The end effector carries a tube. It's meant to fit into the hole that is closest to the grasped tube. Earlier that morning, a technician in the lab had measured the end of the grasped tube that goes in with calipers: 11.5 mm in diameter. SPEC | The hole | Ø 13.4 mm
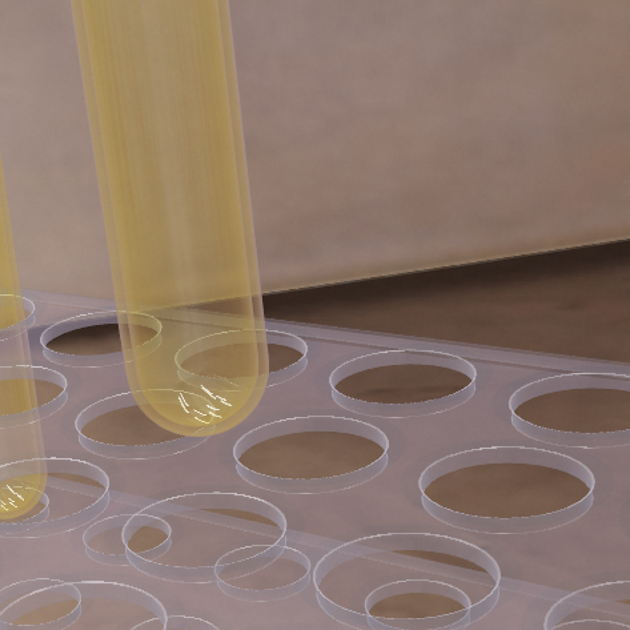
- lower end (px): (205, 430)
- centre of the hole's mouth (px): (203, 528)
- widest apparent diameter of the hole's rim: 160 px
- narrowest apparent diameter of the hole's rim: 72 px
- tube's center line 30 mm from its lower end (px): (158, 76)
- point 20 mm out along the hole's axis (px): (178, 312)
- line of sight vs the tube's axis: 66 degrees
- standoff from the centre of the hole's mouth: 10.6 mm
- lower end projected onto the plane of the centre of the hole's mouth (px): (217, 545)
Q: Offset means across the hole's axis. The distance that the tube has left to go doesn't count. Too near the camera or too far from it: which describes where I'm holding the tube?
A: Too near the camera.
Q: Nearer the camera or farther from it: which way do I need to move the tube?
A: Farther from it.
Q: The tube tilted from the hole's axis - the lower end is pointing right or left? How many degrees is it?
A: right, 1 degree
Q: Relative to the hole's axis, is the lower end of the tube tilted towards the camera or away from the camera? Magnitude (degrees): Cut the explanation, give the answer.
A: 0 degrees
